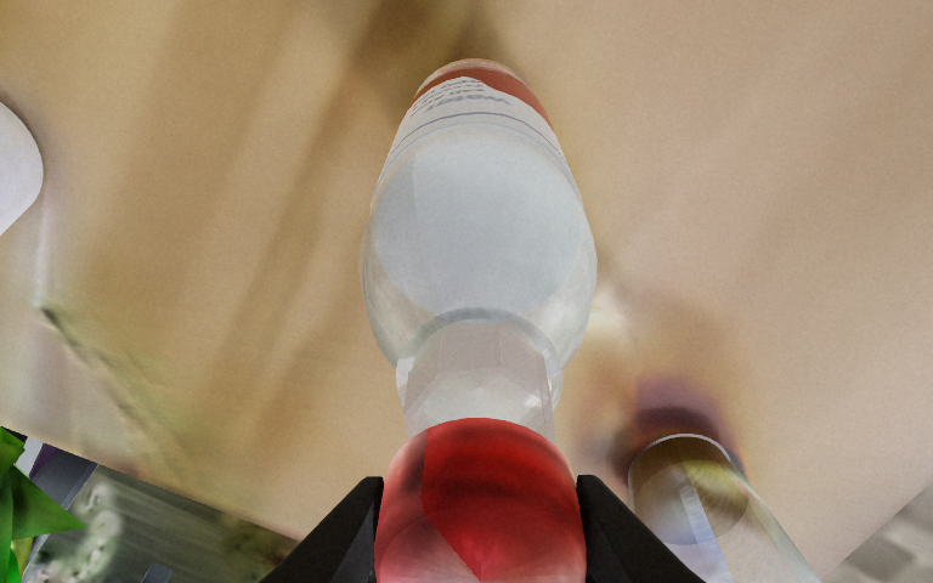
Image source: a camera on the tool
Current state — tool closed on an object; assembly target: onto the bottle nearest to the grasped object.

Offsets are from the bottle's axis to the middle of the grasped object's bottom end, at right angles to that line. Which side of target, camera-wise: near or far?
Far.

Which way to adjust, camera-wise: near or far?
Near.
